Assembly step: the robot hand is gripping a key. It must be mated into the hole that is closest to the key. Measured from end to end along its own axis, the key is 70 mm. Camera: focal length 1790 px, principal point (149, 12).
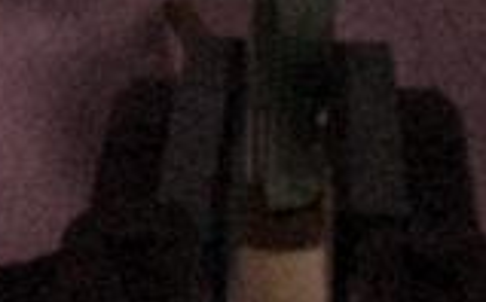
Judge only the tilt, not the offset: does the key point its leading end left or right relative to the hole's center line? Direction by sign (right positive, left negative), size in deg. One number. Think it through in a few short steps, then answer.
Leading end at (281, 190)
30 mm back along its center line: (288, 24)
If it were straight, that would be at (247, 5)
The difference has a component of 36.6 px right
At about 9.41 px/mm, that's 36.6 / 9.41 = 3.9 mm
Its tail end leans asin(3.9 / 30) = 7° that way, so its leading end points left
Answer: -7
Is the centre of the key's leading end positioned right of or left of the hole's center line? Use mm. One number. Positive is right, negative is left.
-0.9
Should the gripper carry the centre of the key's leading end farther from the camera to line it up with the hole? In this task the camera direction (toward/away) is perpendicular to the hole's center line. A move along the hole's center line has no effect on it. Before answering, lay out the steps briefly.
Leading end at (281, 190), hole at (289, 191)
Gap along the axis ≈ 4.2 mm
Pushed straight in, it lands at (285, 213)
Its miss has a component of 20.9 px closer to the camera
Scale that way ≈ 6.23 px/mm
Offset = 20.9 / 6.23 = 3.4 mm
Answer: Yes
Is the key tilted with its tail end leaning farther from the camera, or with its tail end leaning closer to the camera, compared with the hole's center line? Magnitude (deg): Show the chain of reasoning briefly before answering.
If it were straight, the key would be seen about 42° from end-on
It's seen about 36° from end-on
Its tail end leans 42 - 36 = 6° closer to the camera, so its leading end points farther from the camera
Answer: 6° closer
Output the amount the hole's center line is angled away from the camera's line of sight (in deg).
42
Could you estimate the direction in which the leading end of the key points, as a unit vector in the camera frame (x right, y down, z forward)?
[0.03, 0.66, 0.75]
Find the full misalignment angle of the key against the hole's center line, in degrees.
10
